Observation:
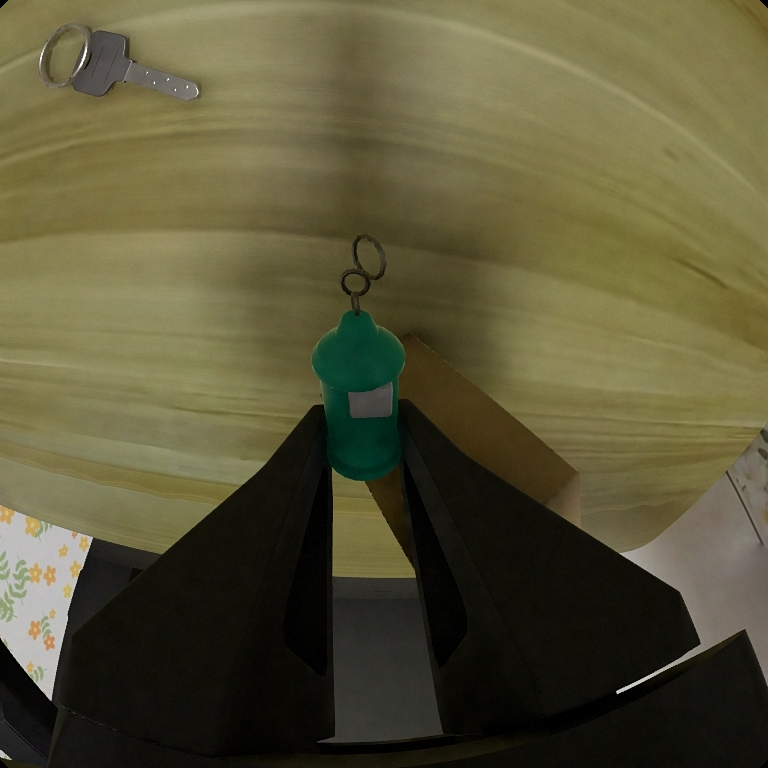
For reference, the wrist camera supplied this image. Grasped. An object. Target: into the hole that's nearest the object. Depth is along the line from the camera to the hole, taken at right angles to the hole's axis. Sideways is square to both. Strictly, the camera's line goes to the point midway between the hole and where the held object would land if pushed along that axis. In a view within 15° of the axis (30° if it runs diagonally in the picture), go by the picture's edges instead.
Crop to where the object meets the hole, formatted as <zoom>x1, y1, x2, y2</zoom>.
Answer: <zoom>120, 240, 550, 670</zoom>
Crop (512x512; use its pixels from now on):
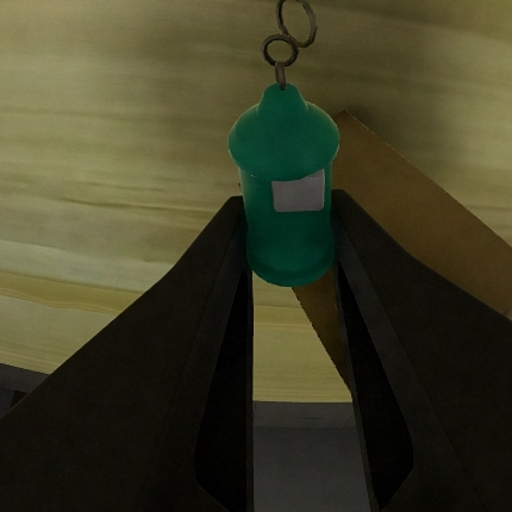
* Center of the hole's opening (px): (377, 285)

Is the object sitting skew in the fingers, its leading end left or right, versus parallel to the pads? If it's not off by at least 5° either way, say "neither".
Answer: neither
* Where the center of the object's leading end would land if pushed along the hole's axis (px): (332, 299)

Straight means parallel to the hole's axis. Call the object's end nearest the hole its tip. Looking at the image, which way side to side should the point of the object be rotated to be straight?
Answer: Right

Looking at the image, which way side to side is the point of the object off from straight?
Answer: Left
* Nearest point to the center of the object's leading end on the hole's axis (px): (341, 232)
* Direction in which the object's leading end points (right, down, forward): [0.00, 0.72, 0.70]

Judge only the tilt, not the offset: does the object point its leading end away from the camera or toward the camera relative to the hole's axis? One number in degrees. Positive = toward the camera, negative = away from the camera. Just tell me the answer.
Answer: -15

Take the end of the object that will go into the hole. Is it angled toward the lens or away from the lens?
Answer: Away from the lens
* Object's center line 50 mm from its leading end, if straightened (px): (139, 56)
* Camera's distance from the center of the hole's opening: 10.6 cm
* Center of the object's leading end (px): (290, 249)
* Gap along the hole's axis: 22 mm
